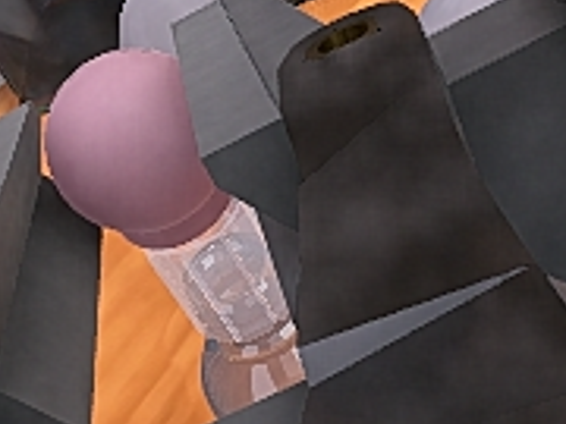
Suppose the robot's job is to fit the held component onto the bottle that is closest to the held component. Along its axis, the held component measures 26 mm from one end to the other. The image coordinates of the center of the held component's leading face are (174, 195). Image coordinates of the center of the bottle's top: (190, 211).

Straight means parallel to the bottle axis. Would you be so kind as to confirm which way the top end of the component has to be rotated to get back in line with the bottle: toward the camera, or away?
Away

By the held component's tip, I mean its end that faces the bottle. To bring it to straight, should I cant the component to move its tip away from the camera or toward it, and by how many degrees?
Tip toward the camera, 10°

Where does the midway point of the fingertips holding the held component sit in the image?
(136, 127)

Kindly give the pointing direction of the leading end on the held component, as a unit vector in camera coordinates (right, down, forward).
[0.43, 0.60, 0.68]

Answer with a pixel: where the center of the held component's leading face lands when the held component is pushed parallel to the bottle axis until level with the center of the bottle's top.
(186, 214)
